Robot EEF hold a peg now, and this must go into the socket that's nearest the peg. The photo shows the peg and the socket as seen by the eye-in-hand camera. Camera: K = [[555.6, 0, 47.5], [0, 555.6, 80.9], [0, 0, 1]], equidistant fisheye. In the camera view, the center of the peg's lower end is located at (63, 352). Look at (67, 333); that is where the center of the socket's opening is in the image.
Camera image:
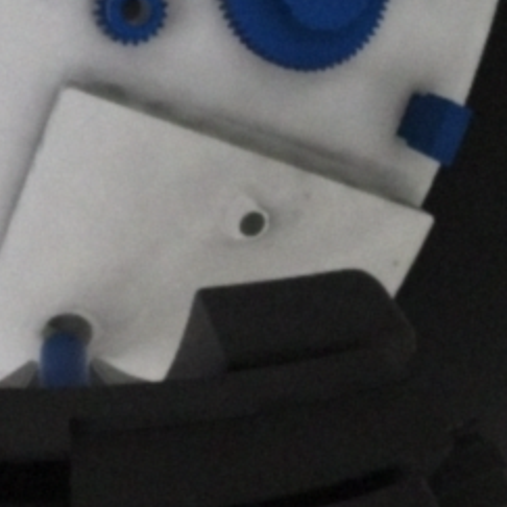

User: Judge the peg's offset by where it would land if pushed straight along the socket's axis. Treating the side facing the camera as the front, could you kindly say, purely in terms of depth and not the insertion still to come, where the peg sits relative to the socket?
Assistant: Behind it
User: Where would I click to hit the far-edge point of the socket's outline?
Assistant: (68, 353)
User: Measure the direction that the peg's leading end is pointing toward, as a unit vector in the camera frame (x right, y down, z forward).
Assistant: [0.01, 0.06, 1.00]
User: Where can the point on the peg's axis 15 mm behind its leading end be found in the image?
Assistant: (64, 371)
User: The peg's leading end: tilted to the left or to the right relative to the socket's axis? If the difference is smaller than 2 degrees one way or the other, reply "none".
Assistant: none
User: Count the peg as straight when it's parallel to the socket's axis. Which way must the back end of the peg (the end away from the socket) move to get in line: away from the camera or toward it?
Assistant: Away from the camera
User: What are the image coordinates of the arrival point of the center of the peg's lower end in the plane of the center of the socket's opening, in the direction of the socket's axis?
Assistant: (63, 345)
